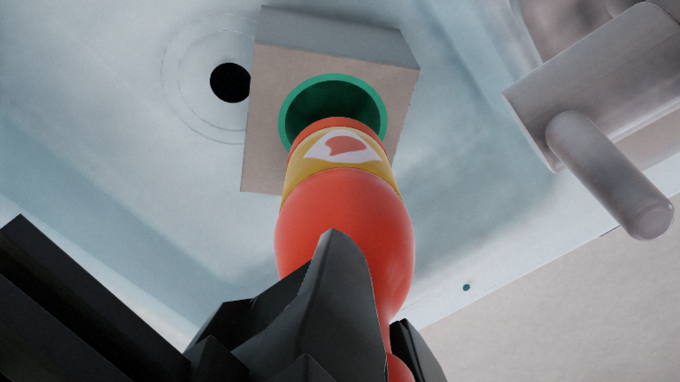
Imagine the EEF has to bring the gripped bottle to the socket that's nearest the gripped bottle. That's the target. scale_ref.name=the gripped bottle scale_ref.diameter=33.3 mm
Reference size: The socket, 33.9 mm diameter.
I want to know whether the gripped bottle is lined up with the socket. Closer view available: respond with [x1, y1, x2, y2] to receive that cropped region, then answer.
[200, 40, 500, 340]
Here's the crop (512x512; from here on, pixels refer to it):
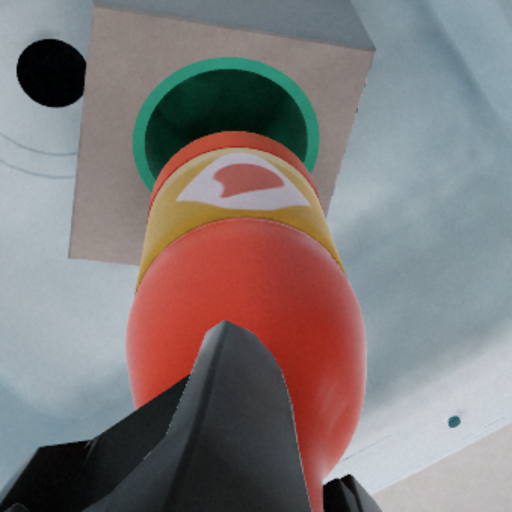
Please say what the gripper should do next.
Tilt the gripped bottle's back end 12.4° away from the viewer, pivoting on its leading end. Move the gripped bottle 0.65 cm toward the viewer. Then slide it straight in.
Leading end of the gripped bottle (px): x=234, y=210
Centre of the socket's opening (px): x=226, y=145
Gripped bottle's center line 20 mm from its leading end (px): x=237, y=249
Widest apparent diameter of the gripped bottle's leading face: 167 px
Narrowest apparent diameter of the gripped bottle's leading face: 156 px
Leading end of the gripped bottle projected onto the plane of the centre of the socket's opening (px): x=229, y=173
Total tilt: 12.4°
